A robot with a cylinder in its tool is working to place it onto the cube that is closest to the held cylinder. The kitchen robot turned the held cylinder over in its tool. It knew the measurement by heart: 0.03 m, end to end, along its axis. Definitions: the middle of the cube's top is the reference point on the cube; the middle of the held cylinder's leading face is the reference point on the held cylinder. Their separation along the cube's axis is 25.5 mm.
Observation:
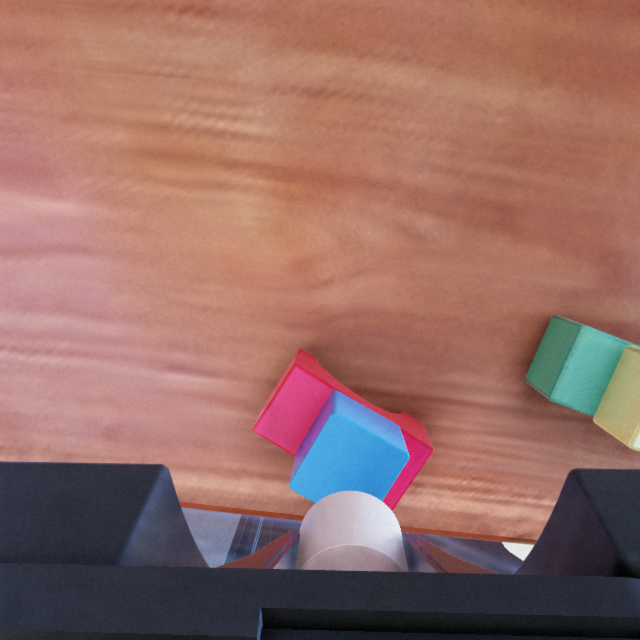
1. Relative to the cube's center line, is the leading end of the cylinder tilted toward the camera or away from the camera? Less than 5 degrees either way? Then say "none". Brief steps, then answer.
If it were straight, the cylinder would be seen about 28° from end-on
It's seen about 28° from end-on
Its back end leans 28 - 28 = 0°
=> none
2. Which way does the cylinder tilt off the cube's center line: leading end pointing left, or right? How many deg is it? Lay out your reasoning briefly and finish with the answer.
Leading end at [350, 538]
10 mm back along its center line: [350, 557]
If it were straight, that would be at [350, 558]
The difference has a component of 0.1 px left
At about 3.82 px/mm, that's 0.1 / 3.82 = 0.0 mm
Its back end leans asin(0.0 / 10) = 0° that way
=> 0 degrees
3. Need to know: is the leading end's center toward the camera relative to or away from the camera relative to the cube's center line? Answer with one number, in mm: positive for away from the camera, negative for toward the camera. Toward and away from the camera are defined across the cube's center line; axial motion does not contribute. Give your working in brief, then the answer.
Leading end at [350, 538], cube at [348, 471]
Gap along the axis ≈ 25.5 mm
Pushed straight on, it lands at [348, 498]
Its miss has a component of 27.0 px away from the camera
Scale that way ≈ 2.97 px/mm
Offset = 27.0 / 2.97 = 9.1 mm
=> 9.1
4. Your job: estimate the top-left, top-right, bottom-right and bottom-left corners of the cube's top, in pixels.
[332, 410], [411, 455], [364, 531], [286, 488]
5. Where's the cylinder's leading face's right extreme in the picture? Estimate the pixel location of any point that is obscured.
[401, 537]
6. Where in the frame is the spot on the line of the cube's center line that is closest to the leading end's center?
[350, 508]
